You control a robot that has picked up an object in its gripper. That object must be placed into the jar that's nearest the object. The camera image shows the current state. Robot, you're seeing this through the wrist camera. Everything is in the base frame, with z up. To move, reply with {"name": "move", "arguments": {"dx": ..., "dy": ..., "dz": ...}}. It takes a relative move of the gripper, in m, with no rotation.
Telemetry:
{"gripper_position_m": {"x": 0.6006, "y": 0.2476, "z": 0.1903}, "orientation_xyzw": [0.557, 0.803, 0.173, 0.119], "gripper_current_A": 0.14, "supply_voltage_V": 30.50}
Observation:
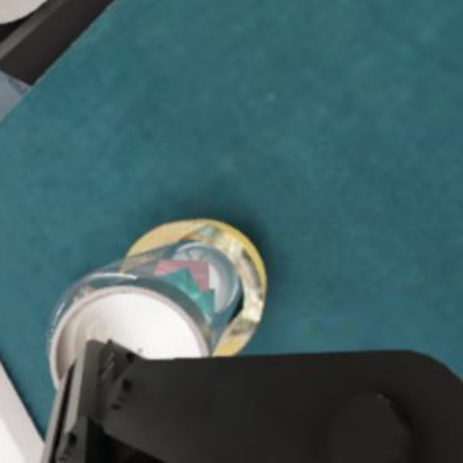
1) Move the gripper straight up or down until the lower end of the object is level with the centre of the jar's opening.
{"name": "move", "arguments": {"dx": 0.0000, "dy": 0.0000, "dz": -0.0100}}
